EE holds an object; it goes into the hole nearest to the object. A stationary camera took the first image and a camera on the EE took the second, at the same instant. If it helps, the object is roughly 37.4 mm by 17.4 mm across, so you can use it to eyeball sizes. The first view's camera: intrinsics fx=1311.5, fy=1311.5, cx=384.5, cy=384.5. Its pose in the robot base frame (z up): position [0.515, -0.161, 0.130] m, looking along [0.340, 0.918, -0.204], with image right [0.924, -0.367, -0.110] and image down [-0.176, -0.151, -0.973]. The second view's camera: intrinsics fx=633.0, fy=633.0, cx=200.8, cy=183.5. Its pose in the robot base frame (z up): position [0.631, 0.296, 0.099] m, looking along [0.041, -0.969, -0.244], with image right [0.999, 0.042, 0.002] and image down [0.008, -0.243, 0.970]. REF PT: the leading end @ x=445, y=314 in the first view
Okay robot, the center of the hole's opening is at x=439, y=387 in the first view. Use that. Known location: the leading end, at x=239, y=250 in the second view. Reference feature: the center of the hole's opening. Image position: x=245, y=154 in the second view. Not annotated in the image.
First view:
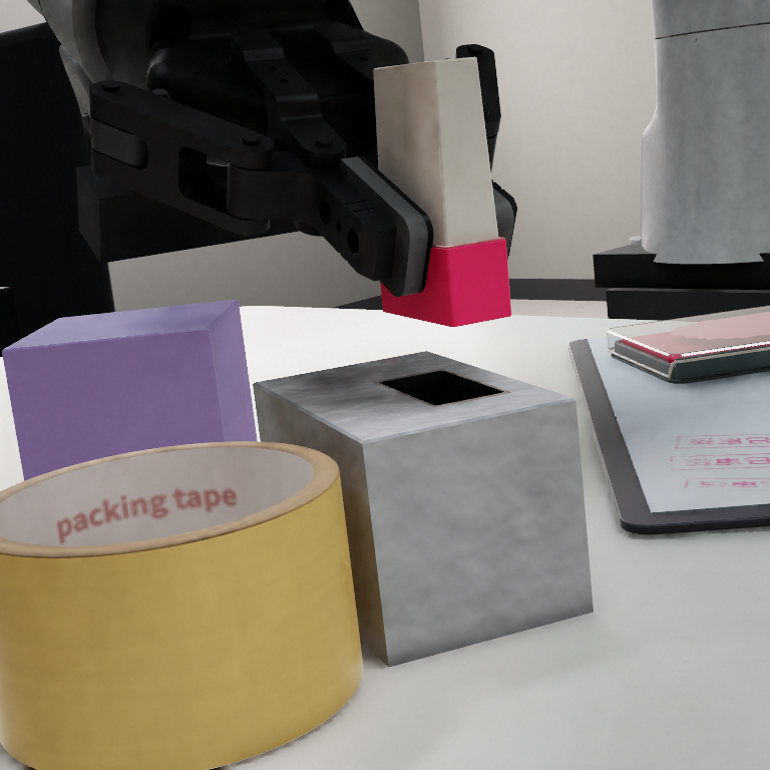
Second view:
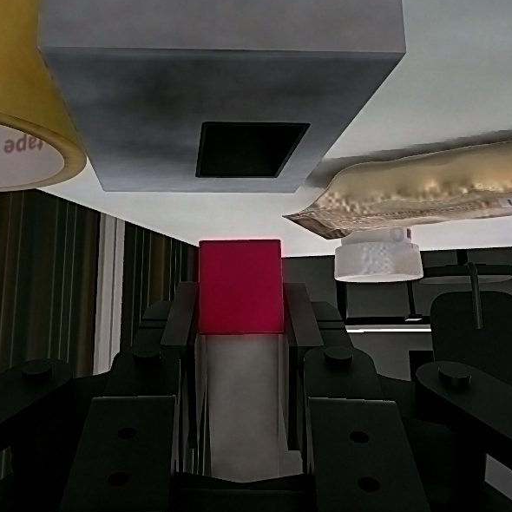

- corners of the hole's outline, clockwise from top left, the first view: x=378, y=382, x=442, y=370, x=505, y=392, x=435, y=406
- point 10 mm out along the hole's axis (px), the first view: x=435, y=350
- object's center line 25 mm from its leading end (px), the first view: x=436, y=216
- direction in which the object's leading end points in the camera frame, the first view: [0.10, 0.97, 0.22]
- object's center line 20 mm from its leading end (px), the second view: x=241, y=335
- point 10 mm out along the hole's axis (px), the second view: x=245, y=196
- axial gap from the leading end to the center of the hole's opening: 21.0 mm
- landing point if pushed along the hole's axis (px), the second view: x=238, y=166
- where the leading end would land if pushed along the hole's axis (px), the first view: x=453, y=393

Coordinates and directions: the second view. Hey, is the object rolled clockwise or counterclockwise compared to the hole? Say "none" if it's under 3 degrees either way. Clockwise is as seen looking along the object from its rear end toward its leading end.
counterclockwise

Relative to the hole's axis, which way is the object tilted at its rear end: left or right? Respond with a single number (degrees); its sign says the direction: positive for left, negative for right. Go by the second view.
0

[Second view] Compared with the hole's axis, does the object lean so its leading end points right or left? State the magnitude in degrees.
0 degrees

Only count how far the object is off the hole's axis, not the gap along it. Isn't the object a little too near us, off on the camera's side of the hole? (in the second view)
No

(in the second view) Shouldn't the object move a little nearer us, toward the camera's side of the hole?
Yes

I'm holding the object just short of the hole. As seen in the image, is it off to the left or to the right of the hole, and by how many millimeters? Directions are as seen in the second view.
To the left, 1.7 mm

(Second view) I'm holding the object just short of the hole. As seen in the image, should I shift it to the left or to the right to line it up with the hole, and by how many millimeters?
To the right, 1.7 mm

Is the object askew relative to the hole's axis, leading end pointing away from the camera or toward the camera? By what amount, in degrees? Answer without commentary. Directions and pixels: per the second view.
1 degree toward

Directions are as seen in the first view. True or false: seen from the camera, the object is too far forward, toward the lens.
True

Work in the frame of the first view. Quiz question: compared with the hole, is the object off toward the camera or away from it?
Toward it
